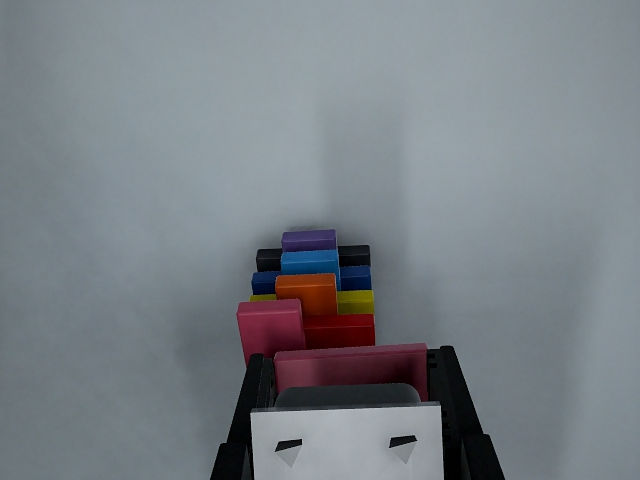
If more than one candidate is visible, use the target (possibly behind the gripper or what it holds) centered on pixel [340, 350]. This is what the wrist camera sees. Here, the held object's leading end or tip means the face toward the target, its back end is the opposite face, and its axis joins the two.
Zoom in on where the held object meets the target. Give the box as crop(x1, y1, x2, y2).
crop(230, 180, 480, 430)
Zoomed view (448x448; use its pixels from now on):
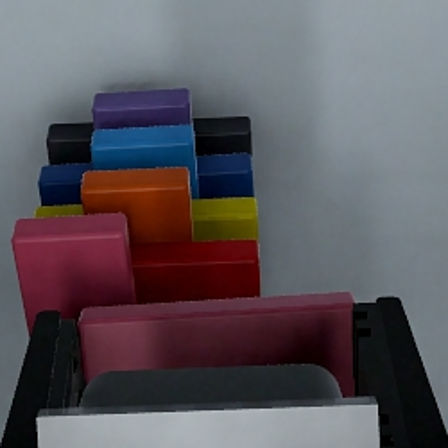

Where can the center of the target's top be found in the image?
[198, 304]

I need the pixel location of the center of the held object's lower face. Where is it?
[220, 356]

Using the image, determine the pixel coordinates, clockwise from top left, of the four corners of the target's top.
[131, 263], [260, 258], [263, 344], [139, 348]

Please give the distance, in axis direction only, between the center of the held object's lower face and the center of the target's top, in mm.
27 mm

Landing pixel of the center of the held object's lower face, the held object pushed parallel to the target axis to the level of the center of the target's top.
[218, 253]

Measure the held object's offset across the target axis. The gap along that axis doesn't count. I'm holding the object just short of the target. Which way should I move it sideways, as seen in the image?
Left.

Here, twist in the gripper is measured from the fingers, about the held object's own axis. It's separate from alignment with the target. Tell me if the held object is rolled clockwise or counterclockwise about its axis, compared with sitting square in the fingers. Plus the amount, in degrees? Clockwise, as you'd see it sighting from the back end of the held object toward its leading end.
counterclockwise, 1°

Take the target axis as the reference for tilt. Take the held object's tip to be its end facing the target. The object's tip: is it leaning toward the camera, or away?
away

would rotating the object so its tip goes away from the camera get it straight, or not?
no

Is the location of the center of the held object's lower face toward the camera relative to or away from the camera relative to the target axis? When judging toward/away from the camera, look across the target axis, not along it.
toward

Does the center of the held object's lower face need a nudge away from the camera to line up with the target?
yes

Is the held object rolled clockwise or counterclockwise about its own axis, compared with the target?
counterclockwise
